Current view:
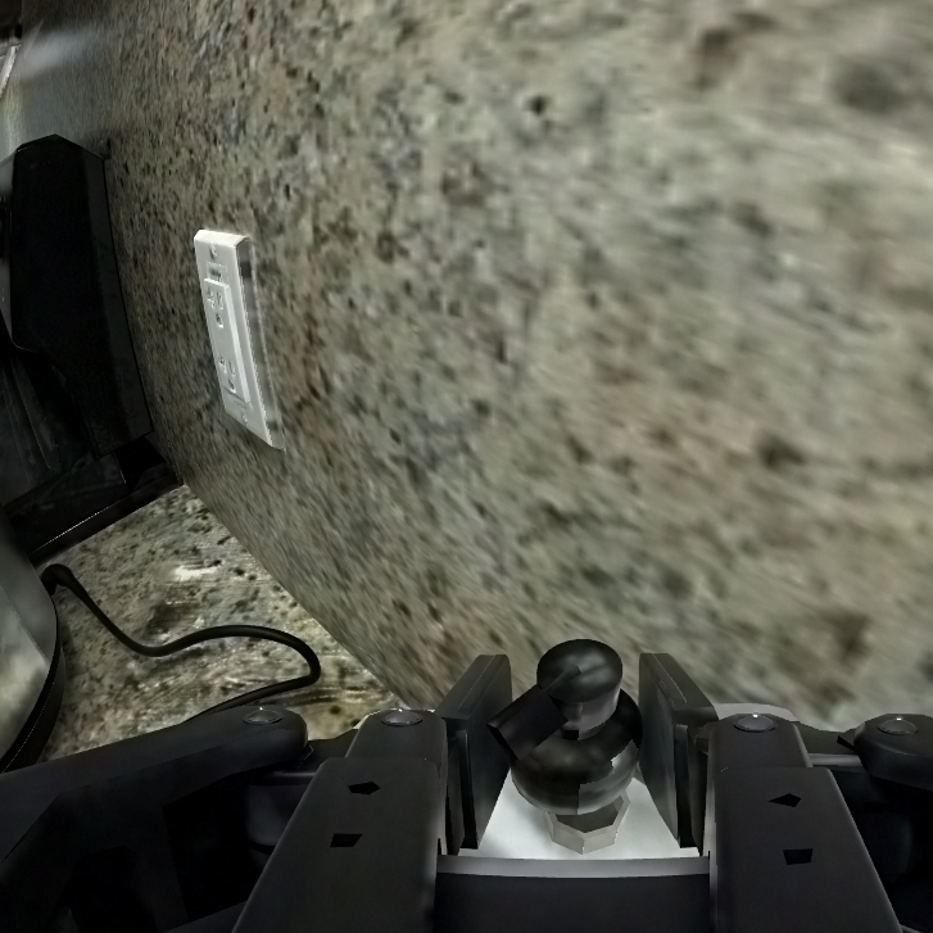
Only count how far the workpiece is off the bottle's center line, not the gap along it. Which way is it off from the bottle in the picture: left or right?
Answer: Left

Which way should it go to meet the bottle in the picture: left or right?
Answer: Right

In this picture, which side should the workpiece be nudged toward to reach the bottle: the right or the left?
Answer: It should be nudged toward the right.

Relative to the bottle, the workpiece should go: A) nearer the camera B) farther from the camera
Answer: B

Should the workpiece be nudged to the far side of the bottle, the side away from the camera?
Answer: Yes
